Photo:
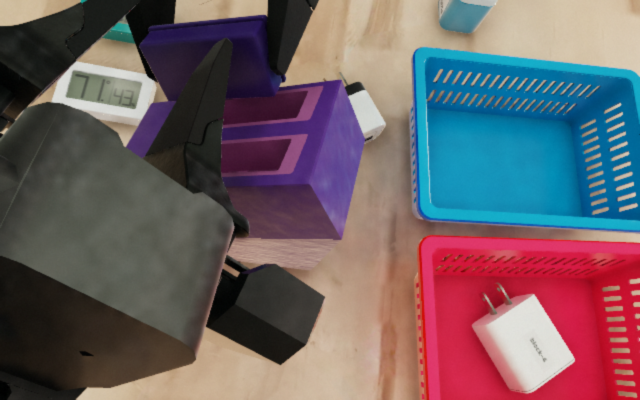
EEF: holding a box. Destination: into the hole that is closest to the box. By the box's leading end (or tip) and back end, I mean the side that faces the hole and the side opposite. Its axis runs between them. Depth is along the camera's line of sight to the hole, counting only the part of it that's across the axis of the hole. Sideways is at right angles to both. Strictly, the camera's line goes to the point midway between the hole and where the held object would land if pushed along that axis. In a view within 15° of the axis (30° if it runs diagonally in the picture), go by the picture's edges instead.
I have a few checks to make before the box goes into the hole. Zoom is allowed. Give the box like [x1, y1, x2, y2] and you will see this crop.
[140, 0, 420, 280]
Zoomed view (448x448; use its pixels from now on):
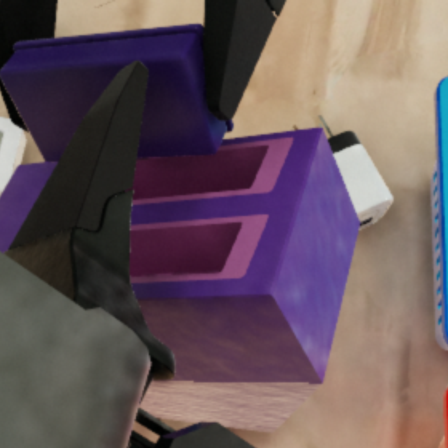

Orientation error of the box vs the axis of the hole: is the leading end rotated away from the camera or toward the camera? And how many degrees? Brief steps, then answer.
Leading end at (137, 147)
30 mm back along its center line: (98, 54)
If it were straight, that would be at (83, 62)
The difference has a component of 0.6 px away from the camera
At about 1.71 px/mm, that's 0.6 / 1.71 = 0.4 mm
Its back end leans asin(0.4 / 30) = 1° that way, so its leading end points toward the camera
Answer: toward, 1°

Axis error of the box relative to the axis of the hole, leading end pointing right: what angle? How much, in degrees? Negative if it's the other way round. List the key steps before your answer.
Leading end at (137, 147)
30 mm back along its center line: (98, 54)
If it were straight, that would be at (83, 62)
The difference has a component of 16.5 px right
At about 3.76 px/mm, that's 16.5 / 3.76 = 4.4 mm
Its back end leans asin(4.4 / 30) = 8° that way, so its leading end points left
Answer: -8

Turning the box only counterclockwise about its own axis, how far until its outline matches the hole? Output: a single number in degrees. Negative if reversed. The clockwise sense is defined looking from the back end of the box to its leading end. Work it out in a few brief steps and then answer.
Across its leading end, its midline runs from (53, 151) to (227, 142)
Matched to the hole, that would run from (55, 149) to (227, 144)
So it's rolled about 2° counterclockwise
Answer: -2

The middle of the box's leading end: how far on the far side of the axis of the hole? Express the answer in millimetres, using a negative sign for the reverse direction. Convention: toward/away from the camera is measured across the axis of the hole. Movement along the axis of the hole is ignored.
5.5

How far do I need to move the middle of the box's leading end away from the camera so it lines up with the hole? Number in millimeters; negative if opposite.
-5.5

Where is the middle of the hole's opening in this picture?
(171, 175)

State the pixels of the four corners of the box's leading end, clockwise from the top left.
(63, 137), (235, 127), (221, 158), (44, 166)

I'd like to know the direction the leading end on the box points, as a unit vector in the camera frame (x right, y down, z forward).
[0.21, 0.67, 0.71]

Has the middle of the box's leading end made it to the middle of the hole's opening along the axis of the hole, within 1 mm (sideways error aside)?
no

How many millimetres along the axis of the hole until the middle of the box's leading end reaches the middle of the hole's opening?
10.8 mm

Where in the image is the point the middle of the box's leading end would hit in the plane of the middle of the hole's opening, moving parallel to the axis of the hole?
(154, 174)
